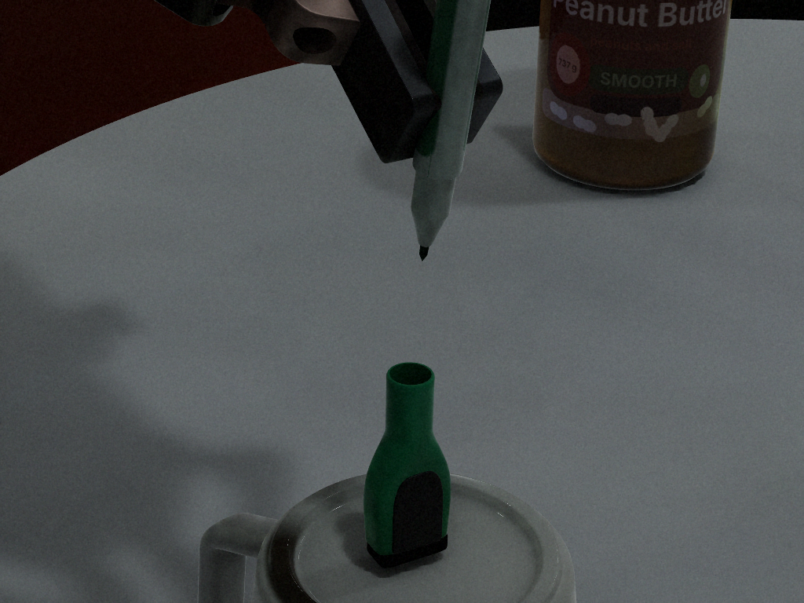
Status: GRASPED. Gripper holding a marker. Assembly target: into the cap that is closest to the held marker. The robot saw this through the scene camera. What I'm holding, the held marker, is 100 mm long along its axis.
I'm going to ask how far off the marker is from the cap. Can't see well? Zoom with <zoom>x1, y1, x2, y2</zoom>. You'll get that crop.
<zoom>220, 80, 590, 450</zoom>
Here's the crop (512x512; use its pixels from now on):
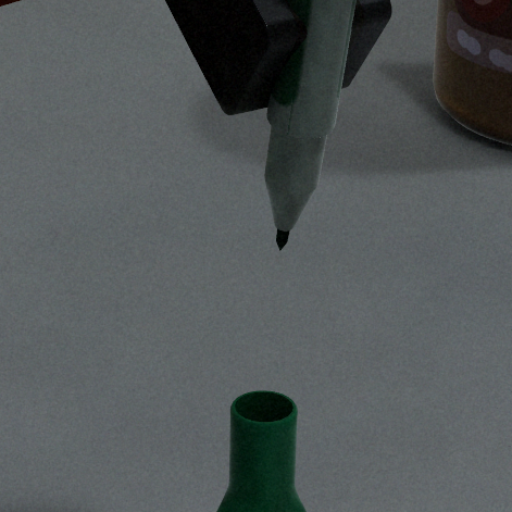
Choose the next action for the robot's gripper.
Tilt the marker's upper end 6° left and 11° away from the camera, pivoting on its leading end. Move the marker 1.9 mm left. Then guide it straight in.
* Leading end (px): (280, 251)
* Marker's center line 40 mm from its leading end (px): (314, 33)
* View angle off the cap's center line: 59°
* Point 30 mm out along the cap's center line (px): (268, 239)
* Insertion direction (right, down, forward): [-0.02, 0.88, 0.48]
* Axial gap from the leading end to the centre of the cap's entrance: 27.3 mm
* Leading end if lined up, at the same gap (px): (267, 255)
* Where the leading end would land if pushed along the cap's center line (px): (275, 402)
